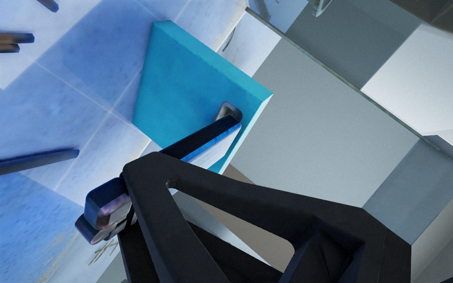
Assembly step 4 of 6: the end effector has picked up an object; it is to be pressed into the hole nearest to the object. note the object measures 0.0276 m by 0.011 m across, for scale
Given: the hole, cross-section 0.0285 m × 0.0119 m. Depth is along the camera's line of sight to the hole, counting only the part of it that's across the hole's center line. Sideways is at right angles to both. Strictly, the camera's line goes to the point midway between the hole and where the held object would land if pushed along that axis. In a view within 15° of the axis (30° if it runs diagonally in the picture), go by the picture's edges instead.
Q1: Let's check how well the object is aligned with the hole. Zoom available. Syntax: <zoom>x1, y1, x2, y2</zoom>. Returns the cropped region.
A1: <zoom>50, 33, 300, 283</zoom>
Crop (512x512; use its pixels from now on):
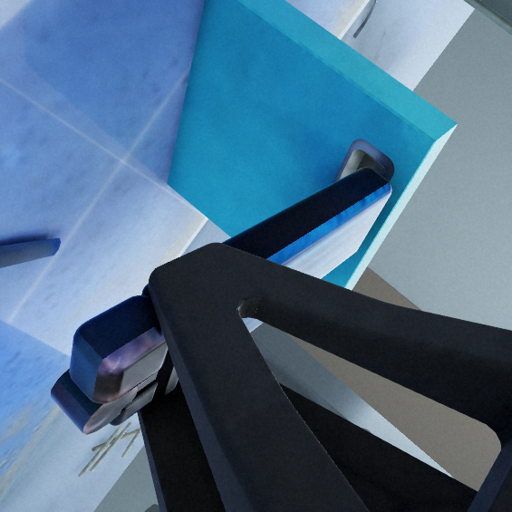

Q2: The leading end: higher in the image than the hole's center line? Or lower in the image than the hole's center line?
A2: Lower

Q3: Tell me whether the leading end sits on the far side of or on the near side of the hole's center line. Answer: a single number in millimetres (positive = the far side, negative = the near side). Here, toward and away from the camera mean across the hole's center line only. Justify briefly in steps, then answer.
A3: Leading end at [362, 209], hole at [353, 194]
Gap along the axis ≈ 2.6 mm
Pushed straight in, it lands at [367, 205]
Its miss has a component of 4.6 px to the near side
Scale that way ≈ 2.69 px/mm
Offset = 4.6 / 2.69 = 1.7 mm
Answer: -1.7

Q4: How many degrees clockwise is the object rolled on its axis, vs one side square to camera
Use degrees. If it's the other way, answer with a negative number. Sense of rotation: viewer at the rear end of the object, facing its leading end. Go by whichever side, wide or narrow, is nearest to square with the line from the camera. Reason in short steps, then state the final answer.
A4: Across its leading end, its midline runs from [349, 197] to [376, 220]
Square to the camera, that would run from [352, 193] to [372, 224]
So it's rolled about 22° counterclockwise
Answer: -22

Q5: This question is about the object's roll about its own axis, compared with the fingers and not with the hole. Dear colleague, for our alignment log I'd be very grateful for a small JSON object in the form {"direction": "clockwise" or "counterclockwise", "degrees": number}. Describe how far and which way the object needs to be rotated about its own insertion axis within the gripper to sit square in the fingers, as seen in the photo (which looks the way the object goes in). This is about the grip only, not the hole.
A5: {"direction": "counterclockwise", "degrees": 3}

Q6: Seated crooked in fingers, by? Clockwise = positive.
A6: +3°

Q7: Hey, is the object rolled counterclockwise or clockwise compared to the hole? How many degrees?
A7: Counterclockwise, 1°

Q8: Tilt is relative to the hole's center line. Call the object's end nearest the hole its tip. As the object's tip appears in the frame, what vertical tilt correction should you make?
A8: Tip tilted up
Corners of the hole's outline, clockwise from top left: [355, 144], [390, 170], [350, 239], [320, 215]
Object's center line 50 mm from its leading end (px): [236, 291]
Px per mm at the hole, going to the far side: 2.7
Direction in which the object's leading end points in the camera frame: [0.52, -0.36, 0.77]
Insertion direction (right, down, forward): [0.50, -0.43, 0.75]
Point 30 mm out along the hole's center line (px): [290, 242]
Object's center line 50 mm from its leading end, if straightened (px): [243, 307]
